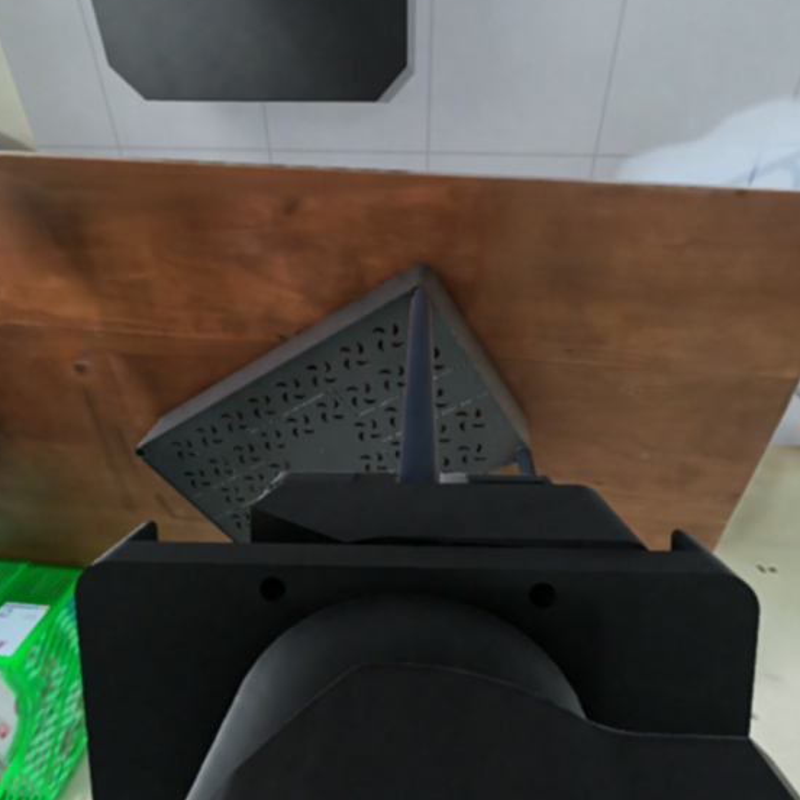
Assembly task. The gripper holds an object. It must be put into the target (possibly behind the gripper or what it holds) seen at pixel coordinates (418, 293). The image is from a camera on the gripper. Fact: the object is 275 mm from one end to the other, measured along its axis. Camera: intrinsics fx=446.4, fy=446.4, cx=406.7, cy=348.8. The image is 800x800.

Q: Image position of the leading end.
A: [421, 294]

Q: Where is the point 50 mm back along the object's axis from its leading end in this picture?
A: [421, 315]

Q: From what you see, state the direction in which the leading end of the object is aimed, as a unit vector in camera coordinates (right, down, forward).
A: [0.03, -0.43, 0.90]

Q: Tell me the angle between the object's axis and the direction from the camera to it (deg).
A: 18 degrees

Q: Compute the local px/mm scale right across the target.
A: 1.1

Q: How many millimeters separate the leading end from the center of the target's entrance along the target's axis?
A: Hard to tell at this size: probably 0 to 22 mm. A closer look would settle it.

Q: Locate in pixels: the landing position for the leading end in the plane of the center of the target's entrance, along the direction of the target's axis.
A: [421, 292]

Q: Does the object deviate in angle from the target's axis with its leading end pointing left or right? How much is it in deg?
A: left, 3 degrees

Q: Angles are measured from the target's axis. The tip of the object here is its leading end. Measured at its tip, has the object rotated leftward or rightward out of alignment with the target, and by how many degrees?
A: Leftward, 3°

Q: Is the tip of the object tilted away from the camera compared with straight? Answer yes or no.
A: yes

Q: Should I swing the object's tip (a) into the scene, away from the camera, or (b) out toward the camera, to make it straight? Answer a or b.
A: b

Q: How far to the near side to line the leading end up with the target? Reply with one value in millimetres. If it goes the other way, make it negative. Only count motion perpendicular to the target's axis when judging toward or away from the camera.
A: -2.1
